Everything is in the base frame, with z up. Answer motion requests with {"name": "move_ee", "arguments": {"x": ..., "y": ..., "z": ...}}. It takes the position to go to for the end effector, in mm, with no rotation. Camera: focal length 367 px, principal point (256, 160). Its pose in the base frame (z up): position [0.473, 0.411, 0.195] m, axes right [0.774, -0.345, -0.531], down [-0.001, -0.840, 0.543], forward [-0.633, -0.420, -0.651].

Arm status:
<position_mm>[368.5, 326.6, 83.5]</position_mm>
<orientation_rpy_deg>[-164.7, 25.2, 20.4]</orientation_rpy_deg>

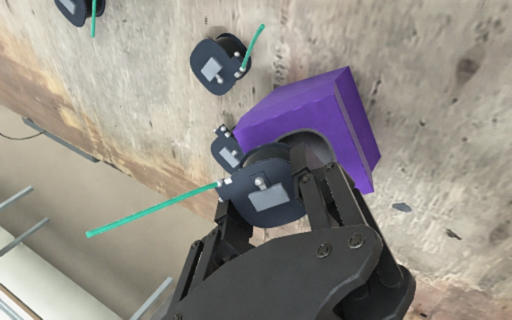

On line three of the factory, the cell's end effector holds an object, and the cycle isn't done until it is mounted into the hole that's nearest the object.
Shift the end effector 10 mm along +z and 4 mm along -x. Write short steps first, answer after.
Now at [368.5, 326.6, 83.5]
Move by [-4.0, 0.0, 10.0]
x: 368.5 - 4.0 = 364.5
y: 326.6 + 0.0 = 326.6
z: 83.5 + 10.0 = 93.5
So: {"name": "move_ee", "arguments": {"x": 364.5, "y": 326.6, "z": 93.5}}
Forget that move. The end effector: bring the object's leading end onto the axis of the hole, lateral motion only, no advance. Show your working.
Now at [368.5, 326.6, 83.5]
Move by [9.9, -8.5, -4.1]
x: 368.5 + 9.9 = 378.4
y: 326.6 - 8.5 = 318.1
z: 83.5 - 4.1 = 79.4
So: {"name": "move_ee", "arguments": {"x": 378.4, "y": 318.1, "z": 79.4}}
